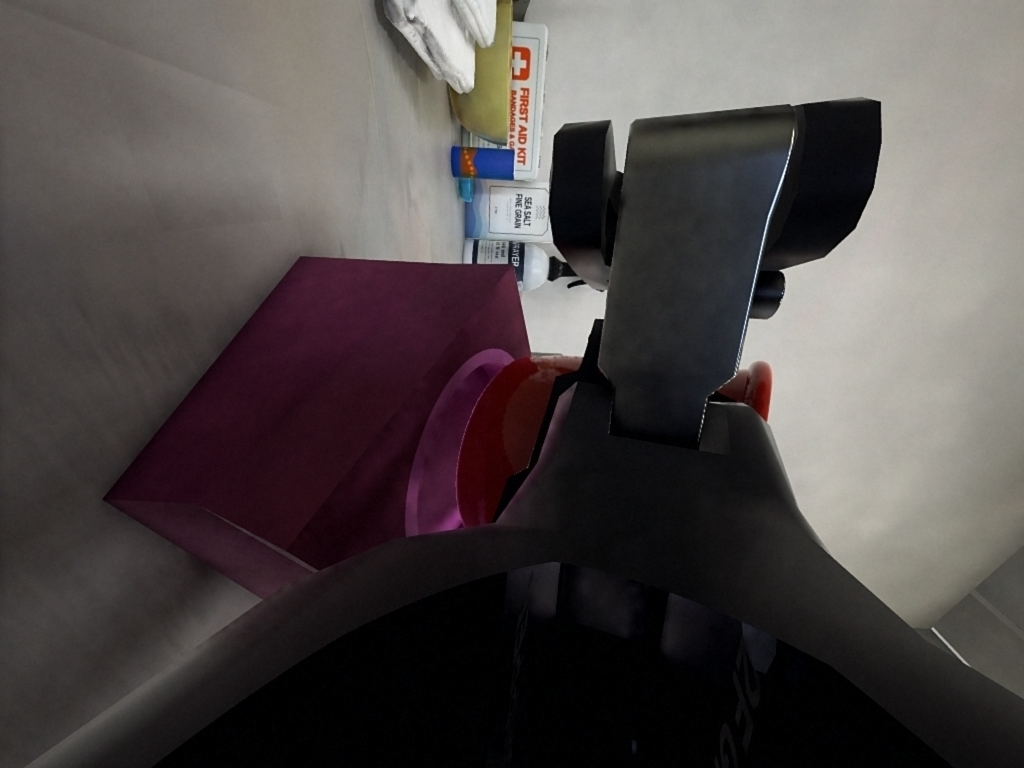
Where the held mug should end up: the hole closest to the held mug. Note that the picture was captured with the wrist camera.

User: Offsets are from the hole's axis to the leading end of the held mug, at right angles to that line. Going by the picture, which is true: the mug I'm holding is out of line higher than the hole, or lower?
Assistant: higher
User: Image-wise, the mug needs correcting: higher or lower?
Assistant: Lower
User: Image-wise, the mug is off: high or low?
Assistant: High
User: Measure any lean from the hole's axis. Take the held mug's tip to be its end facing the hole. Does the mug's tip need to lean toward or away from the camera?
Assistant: It needs to lean toward the camera.
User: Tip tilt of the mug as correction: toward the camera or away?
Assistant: As correction, the tip should be tilted 7.5° toward the camera.
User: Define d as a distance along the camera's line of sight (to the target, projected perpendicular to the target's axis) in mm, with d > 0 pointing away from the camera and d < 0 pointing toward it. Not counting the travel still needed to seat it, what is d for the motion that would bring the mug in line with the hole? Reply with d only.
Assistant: -7.1
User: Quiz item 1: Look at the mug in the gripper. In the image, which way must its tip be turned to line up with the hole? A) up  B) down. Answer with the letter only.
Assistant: B
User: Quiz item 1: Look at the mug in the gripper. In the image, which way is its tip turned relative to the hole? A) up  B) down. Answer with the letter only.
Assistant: A
